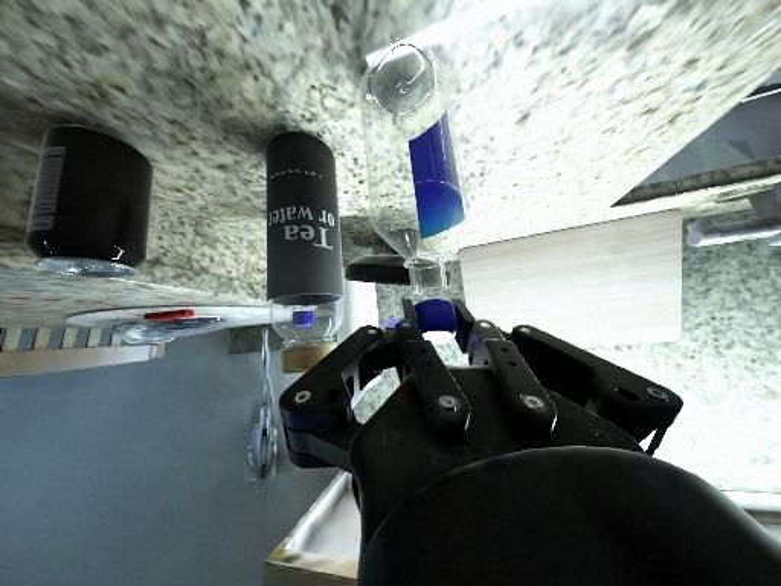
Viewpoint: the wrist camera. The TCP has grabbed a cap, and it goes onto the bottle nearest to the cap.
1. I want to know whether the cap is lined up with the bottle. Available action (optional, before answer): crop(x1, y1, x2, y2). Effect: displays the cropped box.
crop(390, 250, 550, 410)
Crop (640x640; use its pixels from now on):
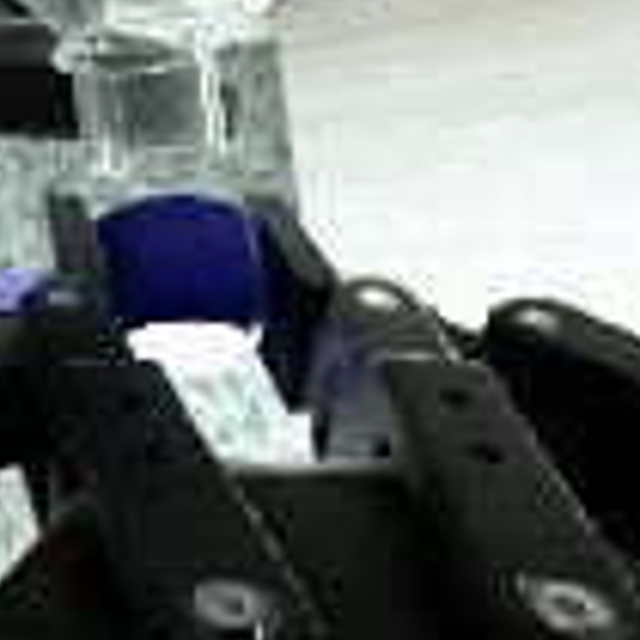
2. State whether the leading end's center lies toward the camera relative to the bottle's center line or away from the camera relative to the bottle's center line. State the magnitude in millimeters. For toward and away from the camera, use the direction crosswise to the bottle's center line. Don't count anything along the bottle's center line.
Hard to tell from this view: somewhere between 20.0 mm toward and 7.0 mm away. I'd look again from closer, or from another side.
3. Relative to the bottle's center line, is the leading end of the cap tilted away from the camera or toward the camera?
away
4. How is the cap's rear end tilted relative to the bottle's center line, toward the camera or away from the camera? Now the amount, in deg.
toward, 25.1°
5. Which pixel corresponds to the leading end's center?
[165, 241]
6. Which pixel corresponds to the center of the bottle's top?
[155, 161]
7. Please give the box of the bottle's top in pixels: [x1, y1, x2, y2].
[84, 145, 229, 174]
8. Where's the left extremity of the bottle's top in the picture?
[83, 170]
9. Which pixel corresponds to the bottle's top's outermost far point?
[157, 172]
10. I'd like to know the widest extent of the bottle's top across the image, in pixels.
146 px
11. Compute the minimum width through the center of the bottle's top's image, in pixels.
24 px
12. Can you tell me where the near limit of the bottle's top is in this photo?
[153, 148]
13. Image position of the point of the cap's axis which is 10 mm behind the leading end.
[172, 293]
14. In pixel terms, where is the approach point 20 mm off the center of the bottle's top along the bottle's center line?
[170, 274]
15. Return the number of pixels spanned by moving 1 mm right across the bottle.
5.7
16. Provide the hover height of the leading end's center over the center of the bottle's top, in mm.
14.5 mm
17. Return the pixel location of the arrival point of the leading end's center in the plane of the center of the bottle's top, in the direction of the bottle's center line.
[154, 159]
